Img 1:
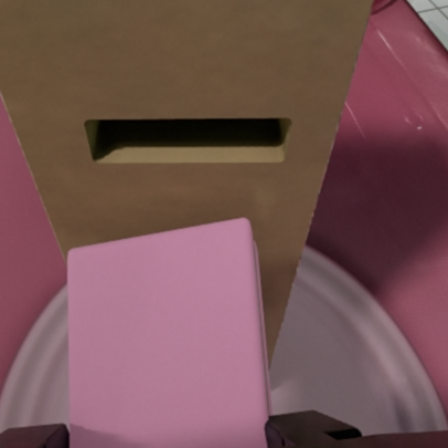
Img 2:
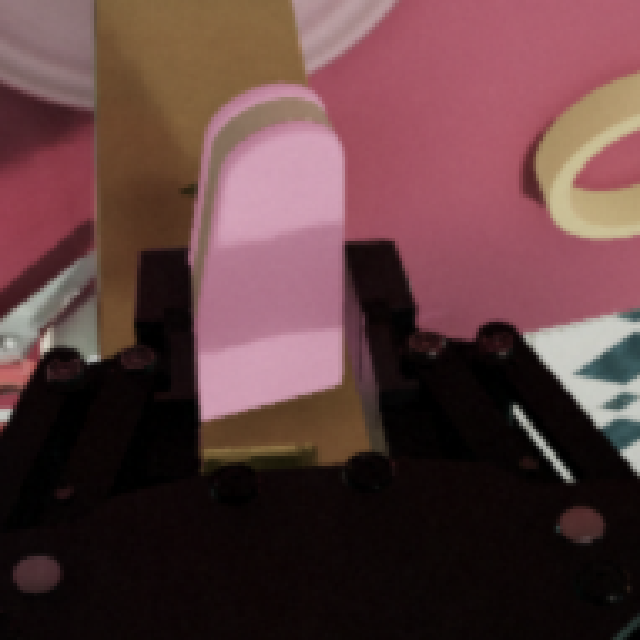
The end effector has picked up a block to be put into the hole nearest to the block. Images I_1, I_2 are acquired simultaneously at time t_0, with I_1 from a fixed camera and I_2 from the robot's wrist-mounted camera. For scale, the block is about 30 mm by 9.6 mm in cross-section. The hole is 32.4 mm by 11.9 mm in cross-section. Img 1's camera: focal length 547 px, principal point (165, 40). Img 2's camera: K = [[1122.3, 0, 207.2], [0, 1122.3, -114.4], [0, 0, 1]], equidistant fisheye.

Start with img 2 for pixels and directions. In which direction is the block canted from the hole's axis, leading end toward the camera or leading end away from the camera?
away

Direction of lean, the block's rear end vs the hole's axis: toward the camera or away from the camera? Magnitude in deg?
3° toward

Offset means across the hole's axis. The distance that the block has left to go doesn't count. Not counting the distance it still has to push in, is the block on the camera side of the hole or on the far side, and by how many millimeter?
On the far side, 14.6 mm.

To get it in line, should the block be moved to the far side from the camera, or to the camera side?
To the camera side, 14.6 mm.

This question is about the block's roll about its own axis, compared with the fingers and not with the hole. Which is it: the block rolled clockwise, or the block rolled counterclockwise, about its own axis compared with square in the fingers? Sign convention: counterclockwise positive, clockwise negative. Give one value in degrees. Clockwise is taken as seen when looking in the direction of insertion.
13

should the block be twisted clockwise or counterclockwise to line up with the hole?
clockwise

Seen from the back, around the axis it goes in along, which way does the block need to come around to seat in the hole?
Clockwise

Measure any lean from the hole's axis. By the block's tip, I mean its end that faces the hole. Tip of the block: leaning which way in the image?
Right

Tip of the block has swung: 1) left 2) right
2

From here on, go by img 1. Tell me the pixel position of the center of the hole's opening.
(187, 141)

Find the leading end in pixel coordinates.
(162, 244)

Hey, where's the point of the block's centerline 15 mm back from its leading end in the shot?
(167, 341)

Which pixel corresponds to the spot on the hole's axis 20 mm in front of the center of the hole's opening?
(188, 264)

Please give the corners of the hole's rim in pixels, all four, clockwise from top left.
(82, 119), (293, 117), (284, 162), (93, 163)

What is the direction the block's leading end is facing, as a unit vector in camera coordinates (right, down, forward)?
[-0.05, -0.67, 0.75]

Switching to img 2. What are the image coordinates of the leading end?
(256, 385)

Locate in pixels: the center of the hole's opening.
(234, 476)

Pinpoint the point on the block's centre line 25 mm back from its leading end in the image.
(263, 320)

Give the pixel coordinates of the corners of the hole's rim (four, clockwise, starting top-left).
(143, 451), (316, 443), (325, 499), (147, 508)

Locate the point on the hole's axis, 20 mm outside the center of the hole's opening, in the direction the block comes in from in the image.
(245, 431)

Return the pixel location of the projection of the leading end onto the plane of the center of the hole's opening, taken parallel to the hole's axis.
(250, 410)

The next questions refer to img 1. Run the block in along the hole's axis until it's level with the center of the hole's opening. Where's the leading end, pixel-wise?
(164, 187)
